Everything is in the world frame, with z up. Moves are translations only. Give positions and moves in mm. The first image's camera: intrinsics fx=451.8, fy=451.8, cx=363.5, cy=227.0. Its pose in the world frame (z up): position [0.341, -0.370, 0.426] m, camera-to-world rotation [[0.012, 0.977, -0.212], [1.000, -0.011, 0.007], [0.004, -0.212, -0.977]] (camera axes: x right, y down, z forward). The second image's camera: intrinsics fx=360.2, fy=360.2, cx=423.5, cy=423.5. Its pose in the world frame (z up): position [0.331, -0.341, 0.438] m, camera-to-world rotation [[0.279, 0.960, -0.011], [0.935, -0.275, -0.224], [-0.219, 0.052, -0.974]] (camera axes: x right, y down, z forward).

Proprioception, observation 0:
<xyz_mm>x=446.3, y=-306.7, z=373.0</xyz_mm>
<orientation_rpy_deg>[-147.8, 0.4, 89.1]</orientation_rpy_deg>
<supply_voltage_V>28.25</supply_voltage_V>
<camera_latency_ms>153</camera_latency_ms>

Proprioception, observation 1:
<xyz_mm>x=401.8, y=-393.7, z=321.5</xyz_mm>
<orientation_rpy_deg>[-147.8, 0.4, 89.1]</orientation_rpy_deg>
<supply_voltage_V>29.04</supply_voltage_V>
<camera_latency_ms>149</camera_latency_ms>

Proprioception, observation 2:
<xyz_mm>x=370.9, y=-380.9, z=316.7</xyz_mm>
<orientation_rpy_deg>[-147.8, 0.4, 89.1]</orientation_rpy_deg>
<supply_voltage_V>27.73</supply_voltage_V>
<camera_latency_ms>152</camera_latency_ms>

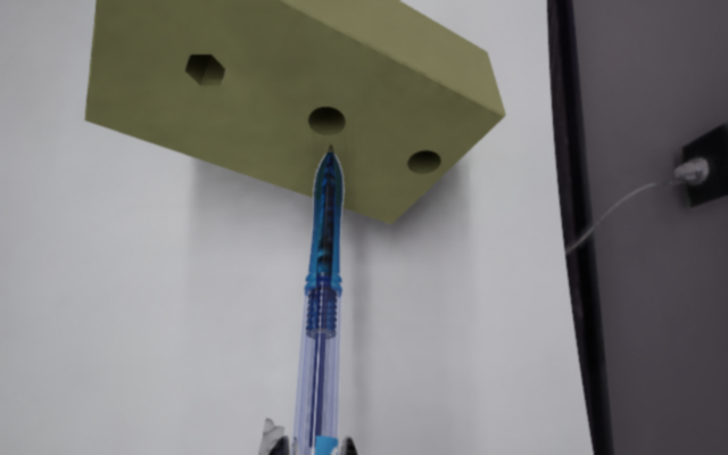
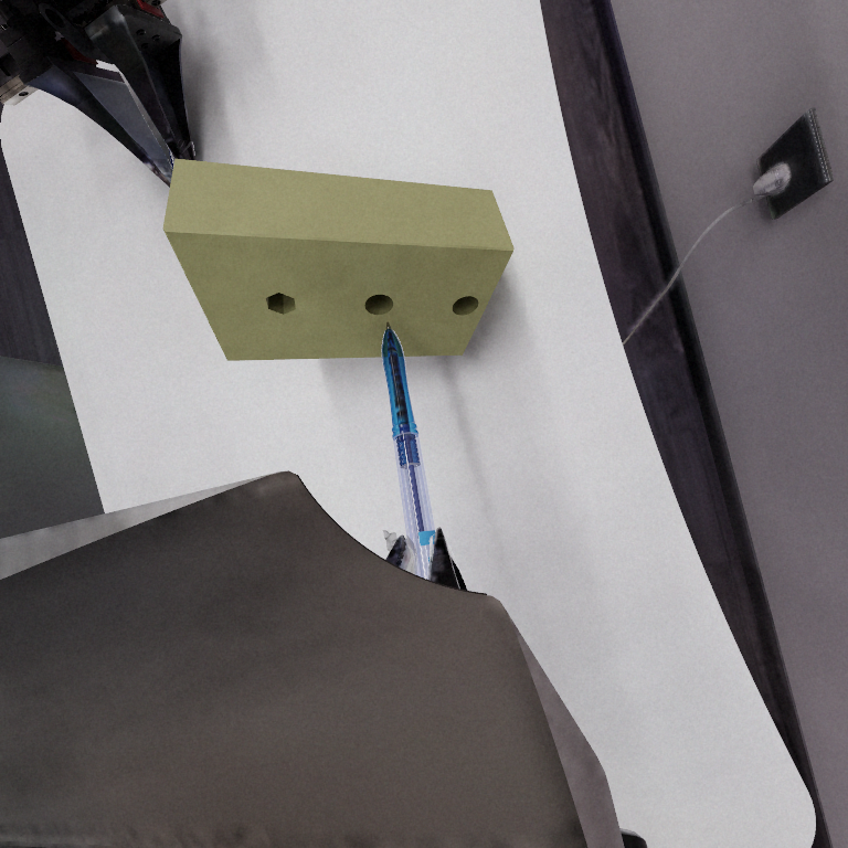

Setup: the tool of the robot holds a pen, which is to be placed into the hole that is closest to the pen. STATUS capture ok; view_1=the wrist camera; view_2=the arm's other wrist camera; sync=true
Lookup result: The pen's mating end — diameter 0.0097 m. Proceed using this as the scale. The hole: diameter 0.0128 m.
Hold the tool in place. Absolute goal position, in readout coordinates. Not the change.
x=370.9, y=-380.9, z=316.7

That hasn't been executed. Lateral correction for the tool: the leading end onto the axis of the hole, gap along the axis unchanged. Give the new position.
x=369.4, y=-382.3, z=320.2
